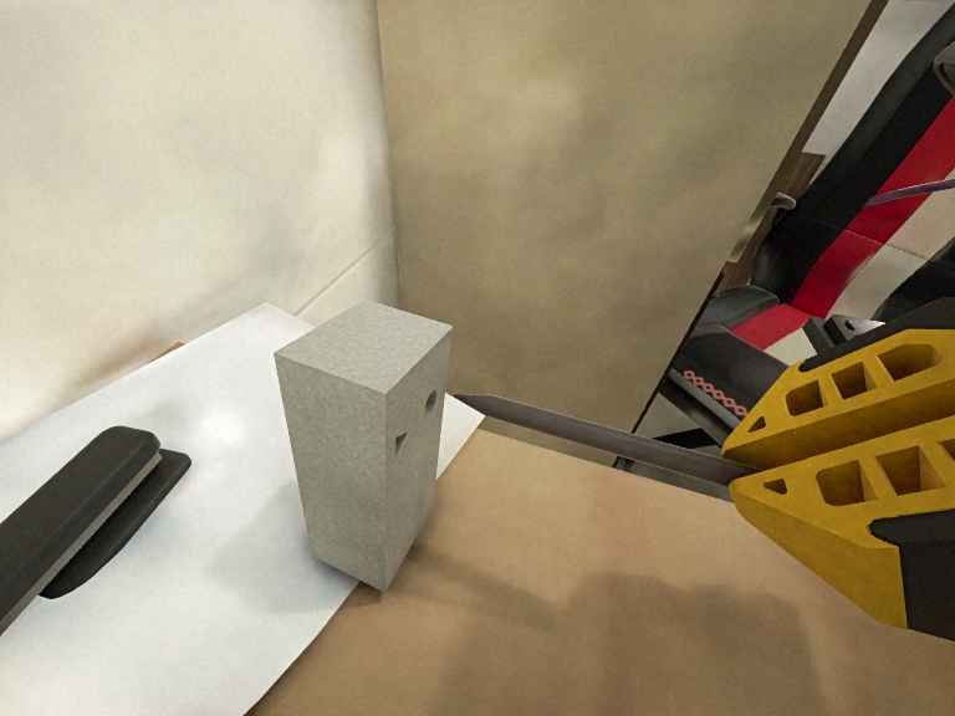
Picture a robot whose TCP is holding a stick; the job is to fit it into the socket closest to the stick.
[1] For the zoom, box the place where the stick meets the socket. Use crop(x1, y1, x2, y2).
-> crop(380, 310, 530, 460)
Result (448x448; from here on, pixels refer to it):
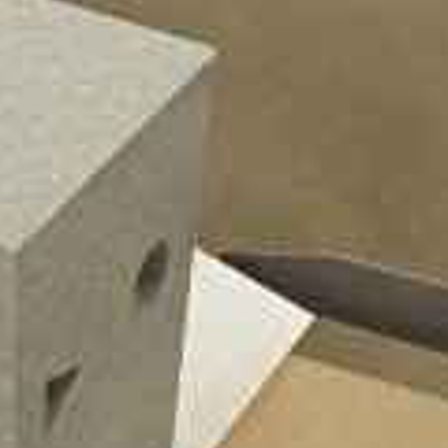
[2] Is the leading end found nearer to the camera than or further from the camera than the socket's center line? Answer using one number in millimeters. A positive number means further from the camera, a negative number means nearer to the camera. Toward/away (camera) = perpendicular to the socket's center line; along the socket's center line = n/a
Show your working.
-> Leading end at (218, 256), socket at (150, 278)
Gap along the axis ≈ 6.1 mm
Pushed straight in, it lands at (174, 241)
Its miss has a component of 9.8 px further from the camera
Scale that way ≈ 2.41 px/mm
Offset = 9.8 / 2.41 = 4.1 mm
=> +4.1
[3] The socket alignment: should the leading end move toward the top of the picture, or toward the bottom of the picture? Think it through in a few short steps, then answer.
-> Leading end at (218, 256), socket at (150, 278)
Gap along the axis ≈ 6.1 mm
Pushed straight in, it lands at (174, 241)
Its miss has a component of 43.1 px toward the top of the picture
Scale that way ≈ 7.97 px/mm
Offset = 43.1 / 7.97 = 5.4 mm
=> Down
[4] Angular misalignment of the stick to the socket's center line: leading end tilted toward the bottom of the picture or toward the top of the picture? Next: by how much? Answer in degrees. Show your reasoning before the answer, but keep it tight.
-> Leading end at (218, 256)
20 mm back along its center line: (369, 298)
If it were straight, that would be at (367, 307)
The difference has a component of 8.9 px toward the top of the picture
At about 8.18 px/mm, that's 8.9 / 8.18 = 1.1 mm
Its rear end leans asin(1.1 / 20) = 3° that way, so its leading end points toward the bottom of the picture
=> Down, 3 degrees
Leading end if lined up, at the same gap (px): (195, 294)
